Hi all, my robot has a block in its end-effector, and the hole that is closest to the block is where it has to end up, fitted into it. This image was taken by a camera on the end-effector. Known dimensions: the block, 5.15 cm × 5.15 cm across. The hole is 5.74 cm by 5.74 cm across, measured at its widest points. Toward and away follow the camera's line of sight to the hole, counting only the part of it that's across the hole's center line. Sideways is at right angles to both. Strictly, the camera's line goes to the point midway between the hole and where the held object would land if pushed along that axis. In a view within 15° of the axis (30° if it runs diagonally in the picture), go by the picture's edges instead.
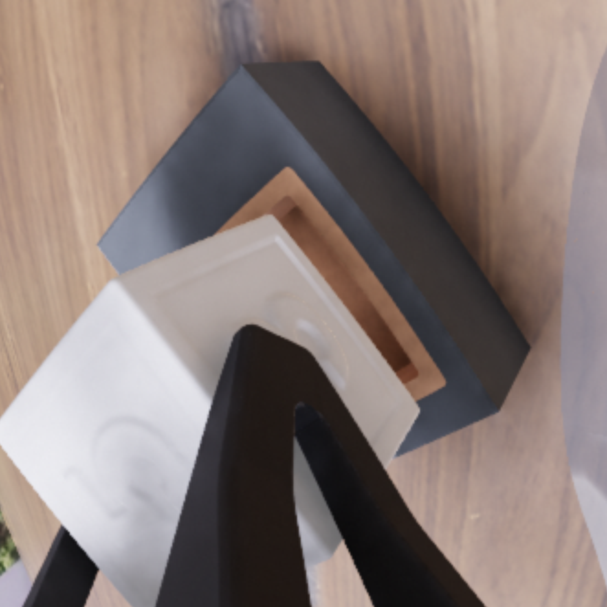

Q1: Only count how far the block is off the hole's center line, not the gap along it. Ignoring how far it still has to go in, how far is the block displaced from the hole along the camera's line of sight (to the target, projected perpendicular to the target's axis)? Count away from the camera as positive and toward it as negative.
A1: -15.5 mm

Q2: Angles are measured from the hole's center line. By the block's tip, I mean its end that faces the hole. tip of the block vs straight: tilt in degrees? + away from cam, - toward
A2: +6°

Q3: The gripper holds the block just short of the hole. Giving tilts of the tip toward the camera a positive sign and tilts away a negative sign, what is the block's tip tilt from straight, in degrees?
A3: -6°

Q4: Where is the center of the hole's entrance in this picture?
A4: (285,334)

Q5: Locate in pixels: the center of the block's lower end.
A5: (268,368)

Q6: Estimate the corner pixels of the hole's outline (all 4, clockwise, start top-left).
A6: (171,302), (287,191), (422,375), (281,450)

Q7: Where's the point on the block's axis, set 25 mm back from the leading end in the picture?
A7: (211,417)

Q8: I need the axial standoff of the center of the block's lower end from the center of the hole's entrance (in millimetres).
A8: 31.3

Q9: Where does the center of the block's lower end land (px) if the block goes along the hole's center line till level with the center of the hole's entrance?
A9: (331,319)

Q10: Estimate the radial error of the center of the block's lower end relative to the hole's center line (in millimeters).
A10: 16.1
